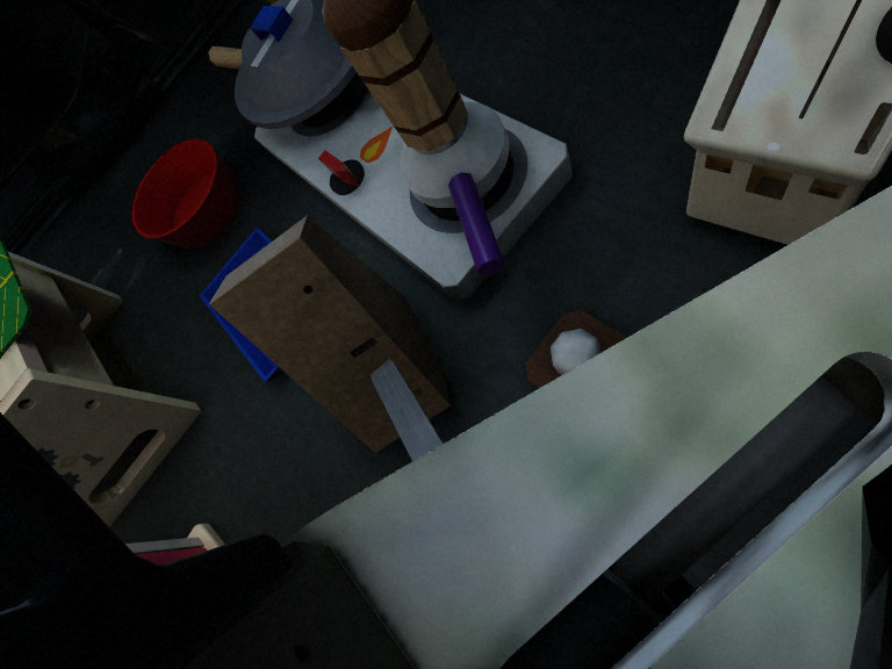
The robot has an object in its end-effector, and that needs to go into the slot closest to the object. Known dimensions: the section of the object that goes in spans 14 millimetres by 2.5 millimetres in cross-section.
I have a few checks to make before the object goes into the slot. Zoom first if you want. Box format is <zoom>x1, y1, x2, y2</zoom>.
<zoom>280, 270, 480, 470</zoom>
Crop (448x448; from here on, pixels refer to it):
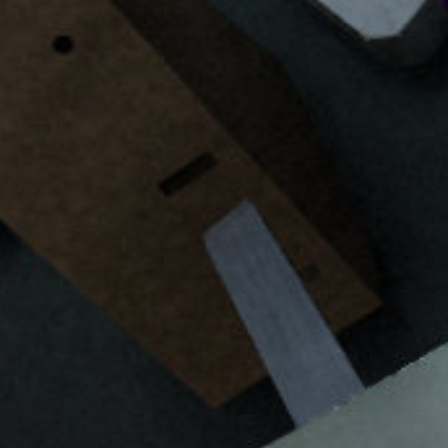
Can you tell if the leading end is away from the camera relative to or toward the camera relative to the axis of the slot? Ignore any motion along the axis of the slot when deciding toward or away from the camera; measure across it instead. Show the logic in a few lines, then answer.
Leading end at (226, 217), slot at (187, 174)
Gap along the axis ≈ 32.3 mm
Pushed straight in, it lands at (221, 144)
Its miss has a component of 28.8 px toward the camera
Scale that way ≈ 3.42 px/mm
Offset = 28.8 / 3.42 = 8.4 mm
Answer: toward
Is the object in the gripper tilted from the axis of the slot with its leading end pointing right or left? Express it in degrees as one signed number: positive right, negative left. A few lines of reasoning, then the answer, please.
Leading end at (226, 217)
50 mm back along its center line: (304, 357)
If it were straight, that would be at (236, 371)
The difference has a component of 69.0 px right
At about 5.52 px/mm, that's 69.0 / 5.52 = 12.5 mm
Its back end leans asin(12.5 / 50) = 14° that way, so its leading end points left
Answer: -14
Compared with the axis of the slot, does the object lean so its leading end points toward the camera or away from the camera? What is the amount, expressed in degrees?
1° away
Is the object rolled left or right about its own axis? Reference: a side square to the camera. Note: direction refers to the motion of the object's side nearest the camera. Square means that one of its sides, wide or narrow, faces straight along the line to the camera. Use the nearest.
left
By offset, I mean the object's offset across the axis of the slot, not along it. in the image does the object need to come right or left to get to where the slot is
left
